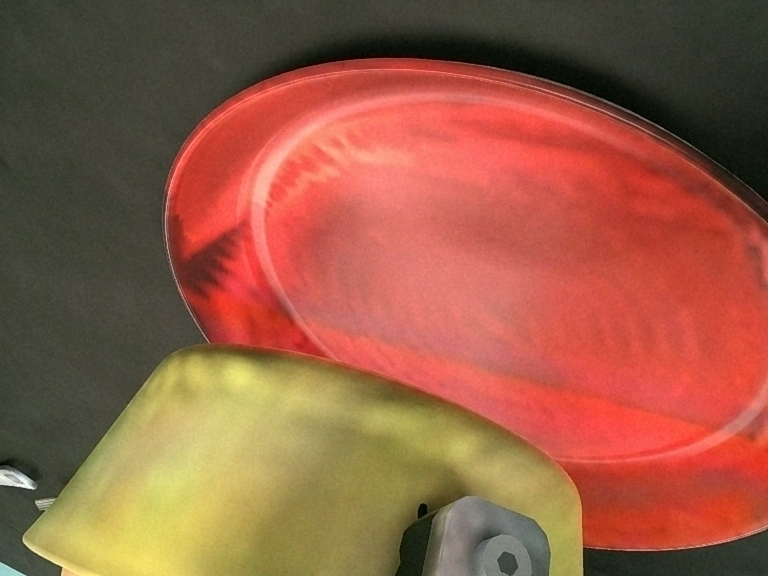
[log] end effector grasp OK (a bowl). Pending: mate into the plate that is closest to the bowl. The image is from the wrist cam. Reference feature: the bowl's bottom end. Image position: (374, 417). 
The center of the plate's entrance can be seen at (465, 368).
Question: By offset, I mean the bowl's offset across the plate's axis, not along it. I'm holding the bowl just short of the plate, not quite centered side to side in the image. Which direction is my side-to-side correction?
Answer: Rightward.

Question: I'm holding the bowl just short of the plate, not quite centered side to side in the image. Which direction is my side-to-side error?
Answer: Leftward.

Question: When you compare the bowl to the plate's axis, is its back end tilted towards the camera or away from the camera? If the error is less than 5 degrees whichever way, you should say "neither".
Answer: away

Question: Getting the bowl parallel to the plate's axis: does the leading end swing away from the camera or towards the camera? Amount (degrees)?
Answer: away, 16 degrees

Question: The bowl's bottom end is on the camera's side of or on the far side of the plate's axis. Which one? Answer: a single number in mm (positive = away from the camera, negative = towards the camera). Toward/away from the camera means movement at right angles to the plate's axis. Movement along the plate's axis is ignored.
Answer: -18

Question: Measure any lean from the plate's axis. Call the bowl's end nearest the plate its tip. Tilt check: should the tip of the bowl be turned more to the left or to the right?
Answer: right

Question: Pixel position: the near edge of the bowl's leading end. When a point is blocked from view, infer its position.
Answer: (391, 370)

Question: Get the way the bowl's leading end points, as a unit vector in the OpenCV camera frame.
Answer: [0.31, -0.88, 0.35]

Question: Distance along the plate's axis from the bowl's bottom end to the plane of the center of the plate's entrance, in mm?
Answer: 35 mm

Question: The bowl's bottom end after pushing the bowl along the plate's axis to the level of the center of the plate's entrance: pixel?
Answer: (425, 307)
